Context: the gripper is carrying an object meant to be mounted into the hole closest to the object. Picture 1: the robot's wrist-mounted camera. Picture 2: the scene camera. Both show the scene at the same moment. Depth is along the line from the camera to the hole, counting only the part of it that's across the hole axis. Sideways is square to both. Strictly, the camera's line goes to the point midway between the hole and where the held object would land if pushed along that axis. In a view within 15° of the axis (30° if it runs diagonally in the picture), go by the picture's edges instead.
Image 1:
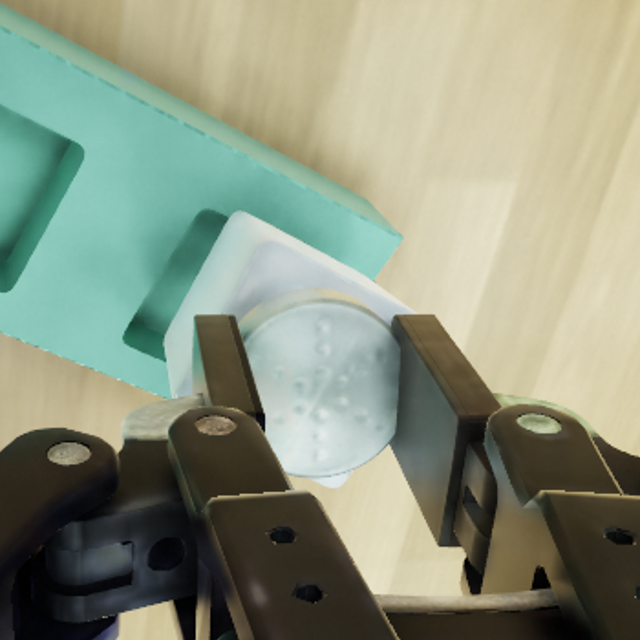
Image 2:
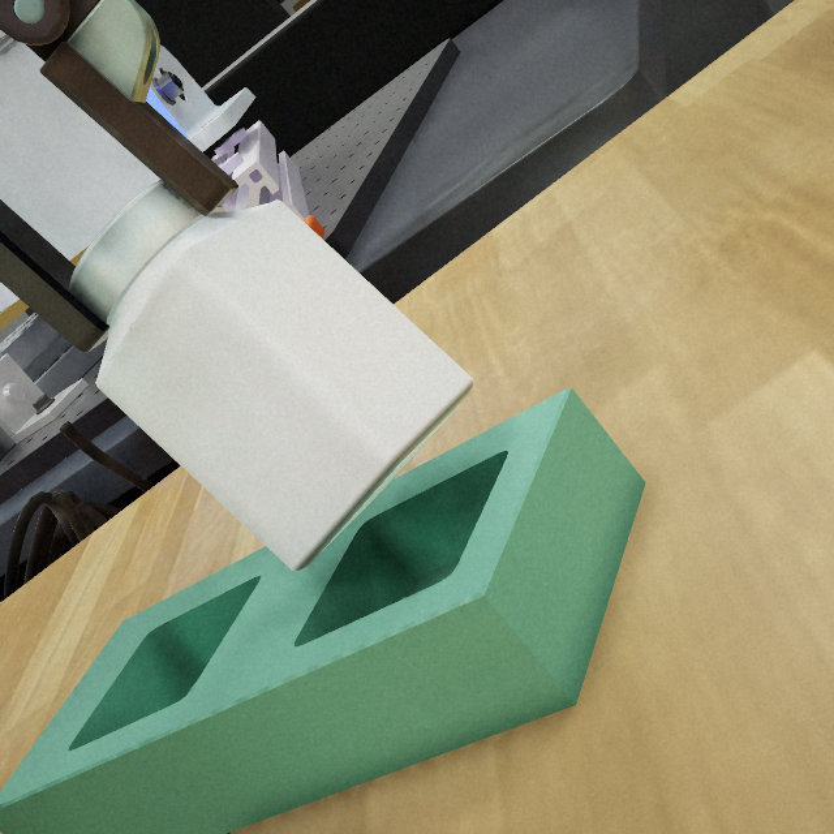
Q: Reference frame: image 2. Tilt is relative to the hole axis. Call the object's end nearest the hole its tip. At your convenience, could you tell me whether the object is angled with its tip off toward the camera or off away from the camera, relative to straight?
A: Toward
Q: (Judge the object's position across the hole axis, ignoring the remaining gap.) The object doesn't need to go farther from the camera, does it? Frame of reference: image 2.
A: No, it doesn't.
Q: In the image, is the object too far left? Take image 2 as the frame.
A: No
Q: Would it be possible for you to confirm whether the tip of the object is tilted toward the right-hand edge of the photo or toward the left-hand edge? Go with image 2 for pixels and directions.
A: It is tilted toward the right-hand edge.
